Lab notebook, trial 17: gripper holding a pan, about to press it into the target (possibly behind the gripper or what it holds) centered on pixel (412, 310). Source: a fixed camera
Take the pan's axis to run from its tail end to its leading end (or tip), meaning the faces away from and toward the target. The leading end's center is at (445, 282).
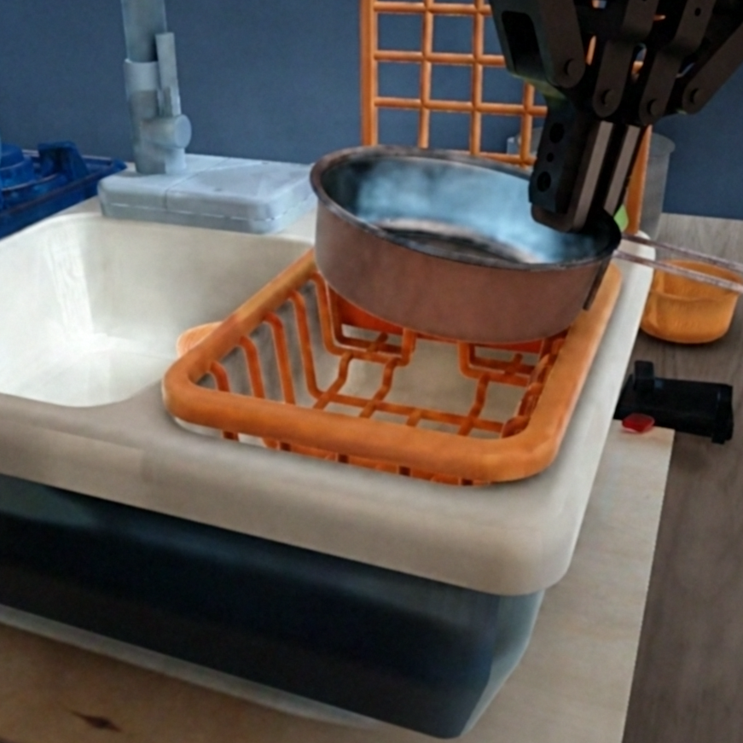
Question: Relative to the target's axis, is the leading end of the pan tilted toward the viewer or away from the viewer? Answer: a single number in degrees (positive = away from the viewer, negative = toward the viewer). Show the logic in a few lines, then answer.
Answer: Leading end at (445, 282)
20 mm back along its center line: (458, 226)
If it were straight, that would be at (447, 224)
The difference has a component of 0.8 px toward the viewer
At about 0.98 px/mm, that's 0.8 / 0.98 = 0.8 mm
Its tail end leans asin(0.8 / 20) = 2° that way, so its leading end points away from the viewer
=> 2

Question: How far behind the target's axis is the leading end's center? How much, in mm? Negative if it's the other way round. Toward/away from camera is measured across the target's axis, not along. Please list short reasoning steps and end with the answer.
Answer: Leading end at (445, 282), target at (412, 310)
Gap along the axis ≈ 9.7 mm
Pushed straight in, it lands at (444, 309)
Its miss has a component of 1.8 px away from the viewer
Scale that way ≈ 1.19 px/mm
Offset = 1.8 / 1.19 = 1.5 mm
=> 1.5

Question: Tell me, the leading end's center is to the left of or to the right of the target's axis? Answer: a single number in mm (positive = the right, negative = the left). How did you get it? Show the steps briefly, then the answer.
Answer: Leading end at (445, 282), target at (412, 310)
Gap along the axis ≈ 9.7 mm
Pushed straight in, it lands at (444, 309)
Its miss has a component of 31.8 px to the right
Scale that way ≈ 3.01 px/mm
Offset = 31.8 / 3.01 = 10.6 mm
=> 10.6

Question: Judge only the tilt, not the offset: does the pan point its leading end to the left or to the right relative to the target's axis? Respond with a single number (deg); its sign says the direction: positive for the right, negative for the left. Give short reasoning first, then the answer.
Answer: Leading end at (445, 282)
20 mm back along its center line: (458, 226)
If it were straight, that would be at (447, 224)
The difference has a component of 11.4 px to the right
At about 3.15 px/mm, that's 11.4 / 3.15 = 3.6 mm
Its tail end leans asin(3.6 / 20) = 10° that way, so its leading end points to the left
=> -10
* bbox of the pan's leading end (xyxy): [316, 230, 573, 347]
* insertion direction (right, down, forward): [0.02, 0.90, 0.44]
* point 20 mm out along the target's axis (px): (413, 253)
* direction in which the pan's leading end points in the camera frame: [-0.16, 0.86, 0.48]
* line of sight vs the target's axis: 67 degrees
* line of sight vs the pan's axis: 67 degrees
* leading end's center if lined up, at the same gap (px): (413, 283)
